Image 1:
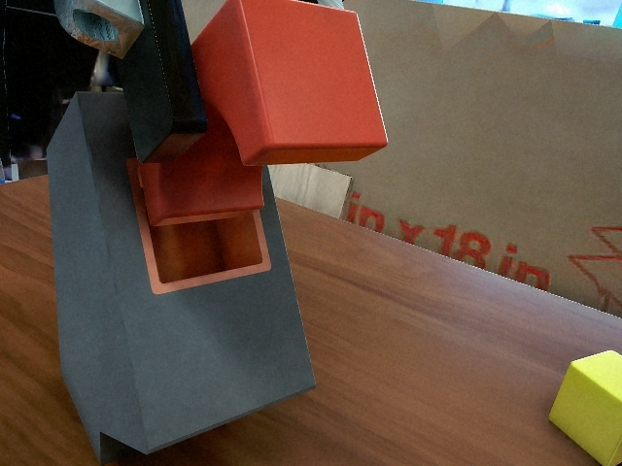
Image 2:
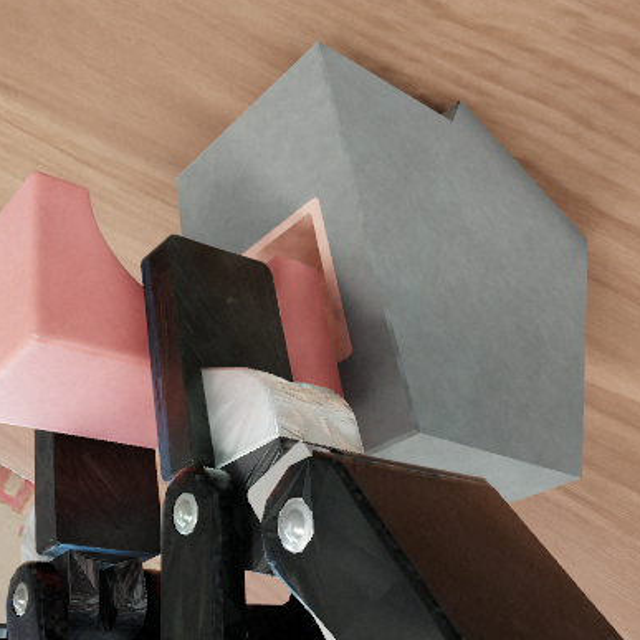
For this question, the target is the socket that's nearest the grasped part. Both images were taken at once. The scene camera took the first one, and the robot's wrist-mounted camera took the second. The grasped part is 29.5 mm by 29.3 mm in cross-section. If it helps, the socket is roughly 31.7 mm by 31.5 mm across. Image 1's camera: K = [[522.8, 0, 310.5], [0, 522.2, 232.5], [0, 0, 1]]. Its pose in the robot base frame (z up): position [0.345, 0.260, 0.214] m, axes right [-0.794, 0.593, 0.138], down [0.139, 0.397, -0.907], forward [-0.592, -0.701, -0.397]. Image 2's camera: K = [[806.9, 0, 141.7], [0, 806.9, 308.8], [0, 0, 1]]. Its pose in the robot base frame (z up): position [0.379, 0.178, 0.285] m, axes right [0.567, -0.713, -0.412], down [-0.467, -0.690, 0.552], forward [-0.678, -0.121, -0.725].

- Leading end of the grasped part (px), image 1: (190, 170)
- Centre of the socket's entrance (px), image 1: (203, 217)
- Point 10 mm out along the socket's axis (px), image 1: (218, 209)
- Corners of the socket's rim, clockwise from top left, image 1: (136, 166), (241, 159), (263, 263), (160, 284)
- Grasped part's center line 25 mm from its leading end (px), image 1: (232, 138)
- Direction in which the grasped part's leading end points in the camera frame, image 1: [-0.58, 0.21, 0.79]
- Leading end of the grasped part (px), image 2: (278, 367)
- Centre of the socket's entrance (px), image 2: (269, 314)
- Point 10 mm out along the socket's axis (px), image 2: (231, 301)
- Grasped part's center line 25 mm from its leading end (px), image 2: (173, 340)
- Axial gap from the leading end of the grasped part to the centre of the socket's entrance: 1.4 mm
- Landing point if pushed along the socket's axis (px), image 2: (284, 369)
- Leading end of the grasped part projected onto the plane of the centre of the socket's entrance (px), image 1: (189, 171)

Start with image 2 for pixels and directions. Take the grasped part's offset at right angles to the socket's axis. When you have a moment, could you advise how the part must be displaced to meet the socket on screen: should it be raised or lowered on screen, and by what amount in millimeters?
Raised, 9.4 mm

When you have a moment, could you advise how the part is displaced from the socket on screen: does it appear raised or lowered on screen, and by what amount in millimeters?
Lowered, 9.4 mm

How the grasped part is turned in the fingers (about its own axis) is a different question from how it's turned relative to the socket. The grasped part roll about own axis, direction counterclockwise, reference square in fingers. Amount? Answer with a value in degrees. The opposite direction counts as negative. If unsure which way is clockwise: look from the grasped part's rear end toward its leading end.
-1

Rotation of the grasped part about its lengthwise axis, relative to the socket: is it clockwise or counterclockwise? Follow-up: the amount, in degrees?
1° clockwise

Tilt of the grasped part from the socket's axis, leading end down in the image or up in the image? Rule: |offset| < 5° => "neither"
neither

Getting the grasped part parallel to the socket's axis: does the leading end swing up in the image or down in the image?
Down

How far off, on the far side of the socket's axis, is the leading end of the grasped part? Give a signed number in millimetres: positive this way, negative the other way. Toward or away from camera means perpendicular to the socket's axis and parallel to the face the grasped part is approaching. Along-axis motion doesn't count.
-9.5

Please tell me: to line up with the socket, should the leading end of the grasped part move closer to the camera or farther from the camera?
Farther

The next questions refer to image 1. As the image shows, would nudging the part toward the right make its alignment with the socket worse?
No

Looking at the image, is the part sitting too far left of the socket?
Yes
